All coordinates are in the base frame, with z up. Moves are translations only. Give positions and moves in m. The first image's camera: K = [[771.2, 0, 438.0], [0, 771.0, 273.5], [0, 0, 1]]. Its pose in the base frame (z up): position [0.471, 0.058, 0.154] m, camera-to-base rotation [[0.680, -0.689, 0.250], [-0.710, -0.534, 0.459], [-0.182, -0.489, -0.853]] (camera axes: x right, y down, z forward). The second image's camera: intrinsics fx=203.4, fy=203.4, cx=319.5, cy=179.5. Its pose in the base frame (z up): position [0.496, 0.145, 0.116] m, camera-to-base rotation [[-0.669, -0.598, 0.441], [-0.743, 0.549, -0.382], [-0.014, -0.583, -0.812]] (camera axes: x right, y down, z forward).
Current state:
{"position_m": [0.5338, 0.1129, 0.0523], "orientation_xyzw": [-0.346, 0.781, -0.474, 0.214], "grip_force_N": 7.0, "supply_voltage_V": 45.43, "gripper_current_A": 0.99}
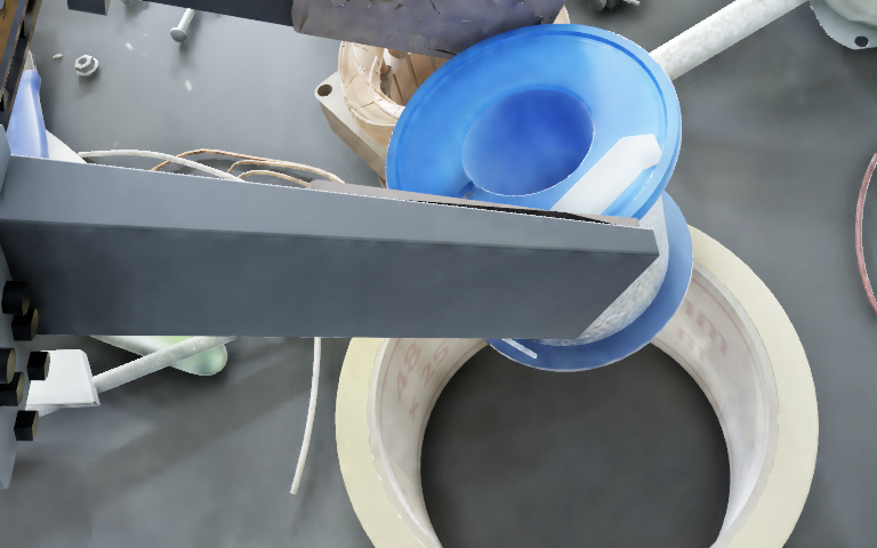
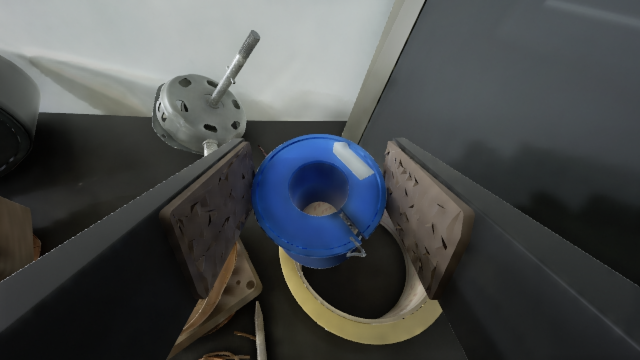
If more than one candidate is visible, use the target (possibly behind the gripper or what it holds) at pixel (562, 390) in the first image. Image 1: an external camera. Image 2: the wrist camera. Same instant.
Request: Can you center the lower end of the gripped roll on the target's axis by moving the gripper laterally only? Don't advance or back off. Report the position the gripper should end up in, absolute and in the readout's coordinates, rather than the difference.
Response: [0.5126, 0.0983, 0.0523]

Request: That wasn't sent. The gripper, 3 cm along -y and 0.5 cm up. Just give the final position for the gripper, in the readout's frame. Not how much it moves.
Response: [0.5338, 0.0829, 0.0573]
